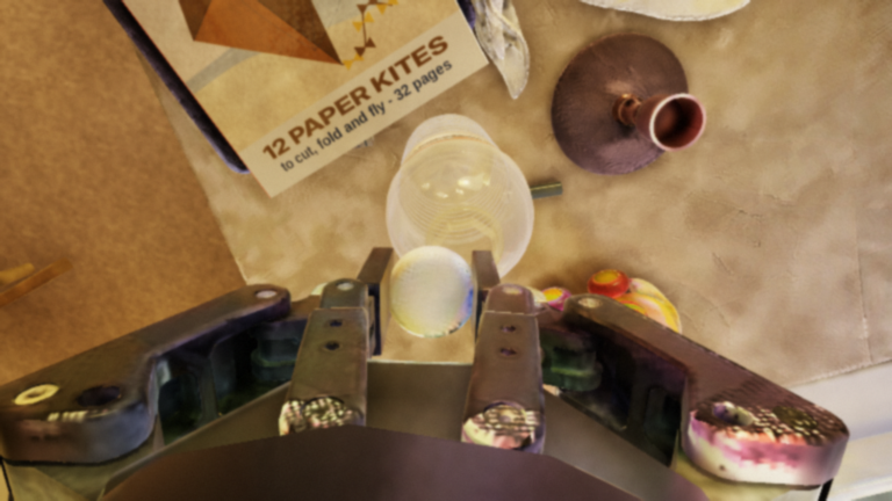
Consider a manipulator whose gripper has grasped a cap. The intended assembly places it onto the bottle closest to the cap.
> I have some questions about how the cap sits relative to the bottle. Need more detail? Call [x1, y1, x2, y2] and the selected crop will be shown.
[330, 190, 530, 390]
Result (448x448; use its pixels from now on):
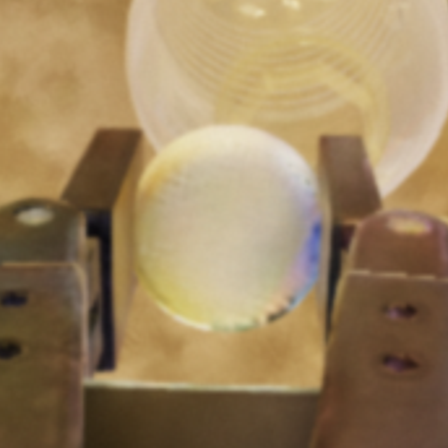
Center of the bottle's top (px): [307, 145]
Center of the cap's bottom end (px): [229, 218]
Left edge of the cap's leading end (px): [132, 227]
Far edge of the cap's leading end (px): [237, 309]
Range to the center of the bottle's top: 17.4 cm
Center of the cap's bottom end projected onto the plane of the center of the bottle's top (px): [228, 189]
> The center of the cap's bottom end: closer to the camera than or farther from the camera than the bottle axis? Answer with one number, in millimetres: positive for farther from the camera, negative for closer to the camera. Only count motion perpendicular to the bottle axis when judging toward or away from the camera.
6
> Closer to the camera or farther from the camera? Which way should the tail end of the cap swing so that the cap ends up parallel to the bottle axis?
Farther
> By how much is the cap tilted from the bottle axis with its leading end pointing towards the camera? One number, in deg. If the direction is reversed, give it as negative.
-8
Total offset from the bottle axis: 14 mm
